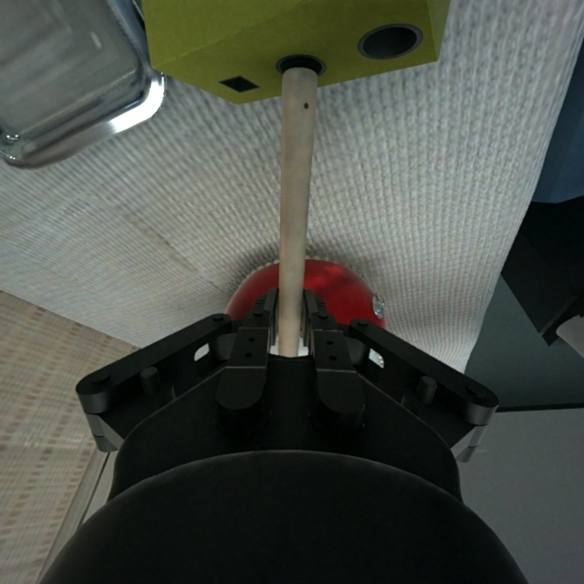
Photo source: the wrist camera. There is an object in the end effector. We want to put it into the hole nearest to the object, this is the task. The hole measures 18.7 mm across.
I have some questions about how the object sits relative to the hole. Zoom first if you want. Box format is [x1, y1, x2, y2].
[220, 0, 440, 220]
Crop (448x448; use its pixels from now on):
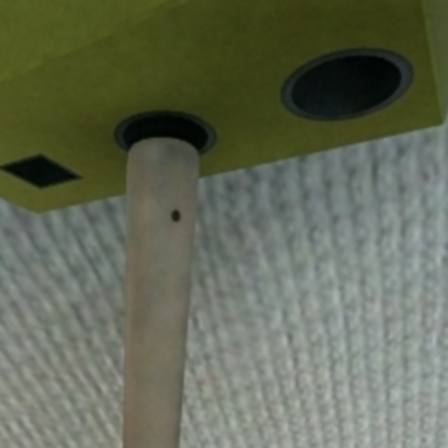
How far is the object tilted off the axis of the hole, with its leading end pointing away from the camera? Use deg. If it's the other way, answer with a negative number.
-6
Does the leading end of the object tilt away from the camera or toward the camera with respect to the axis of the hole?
toward
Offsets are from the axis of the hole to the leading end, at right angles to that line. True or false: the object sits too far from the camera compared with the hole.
False
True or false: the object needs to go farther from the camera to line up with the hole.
True
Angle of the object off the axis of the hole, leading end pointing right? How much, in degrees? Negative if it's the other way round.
1
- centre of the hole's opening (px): (165, 138)
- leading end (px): (164, 146)
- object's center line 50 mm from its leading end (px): (153, 397)
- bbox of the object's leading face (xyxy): [129, 133, 198, 157]
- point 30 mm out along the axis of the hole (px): (159, 296)
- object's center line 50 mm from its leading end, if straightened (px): (154, 398)
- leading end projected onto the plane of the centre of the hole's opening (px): (164, 128)
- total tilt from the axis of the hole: 6 degrees
